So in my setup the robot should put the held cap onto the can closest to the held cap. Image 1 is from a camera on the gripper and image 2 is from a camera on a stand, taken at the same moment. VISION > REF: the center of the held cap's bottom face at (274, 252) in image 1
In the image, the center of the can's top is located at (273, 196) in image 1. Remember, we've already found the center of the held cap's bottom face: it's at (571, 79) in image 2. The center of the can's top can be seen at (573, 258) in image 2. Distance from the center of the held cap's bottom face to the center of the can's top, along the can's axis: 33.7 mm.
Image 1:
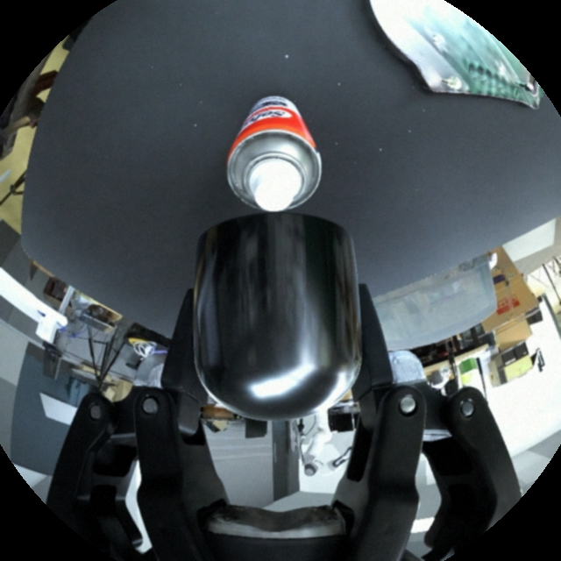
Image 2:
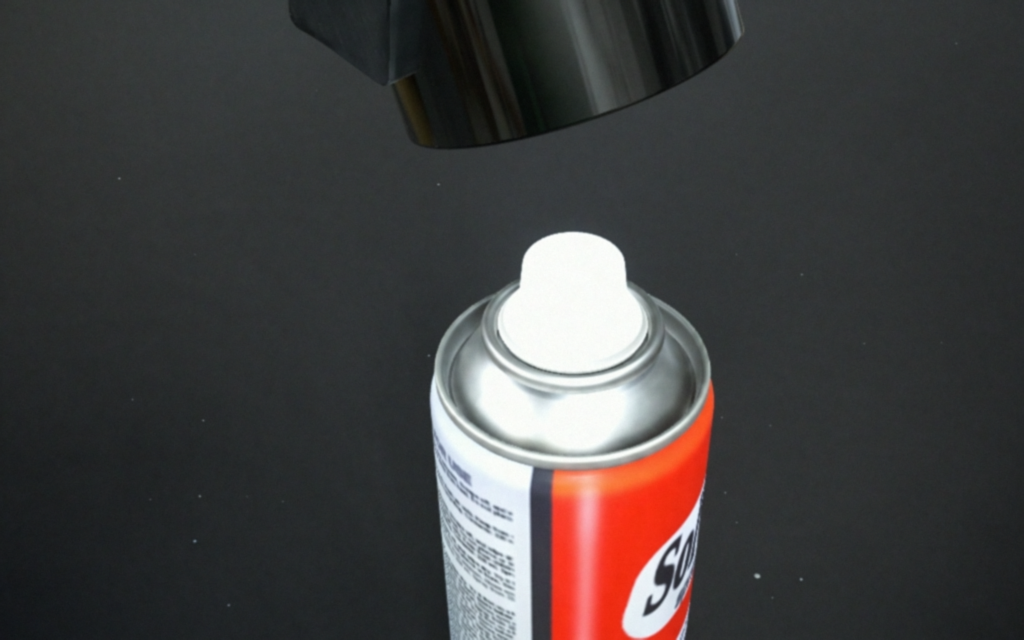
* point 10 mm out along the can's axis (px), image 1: (273, 209)
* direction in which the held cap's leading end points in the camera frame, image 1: [-0.04, -0.97, 0.24]
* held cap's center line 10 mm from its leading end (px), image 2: (552, 15)
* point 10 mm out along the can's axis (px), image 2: (574, 210)
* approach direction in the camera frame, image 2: [0.02, 0.77, 0.64]
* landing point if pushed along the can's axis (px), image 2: (568, 257)
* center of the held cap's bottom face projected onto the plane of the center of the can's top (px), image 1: (274, 198)
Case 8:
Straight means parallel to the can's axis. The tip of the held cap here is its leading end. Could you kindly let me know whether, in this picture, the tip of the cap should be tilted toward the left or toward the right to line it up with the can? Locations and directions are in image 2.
The tip should be tilted toward the left.
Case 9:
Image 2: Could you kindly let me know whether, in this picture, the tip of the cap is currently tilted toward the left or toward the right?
The tip is tilted toward the right.
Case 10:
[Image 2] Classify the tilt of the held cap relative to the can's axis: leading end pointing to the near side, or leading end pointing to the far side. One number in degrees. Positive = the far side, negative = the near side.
-14.1
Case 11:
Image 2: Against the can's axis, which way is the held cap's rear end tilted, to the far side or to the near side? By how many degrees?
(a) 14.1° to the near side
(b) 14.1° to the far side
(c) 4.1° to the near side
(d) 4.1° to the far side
b
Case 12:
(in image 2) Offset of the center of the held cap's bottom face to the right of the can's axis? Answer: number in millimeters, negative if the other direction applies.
-1
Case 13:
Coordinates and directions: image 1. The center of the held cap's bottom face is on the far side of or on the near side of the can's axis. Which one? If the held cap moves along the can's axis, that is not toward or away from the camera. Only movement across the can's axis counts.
far side
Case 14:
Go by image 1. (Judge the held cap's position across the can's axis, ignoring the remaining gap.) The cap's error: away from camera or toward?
Away from the camera.
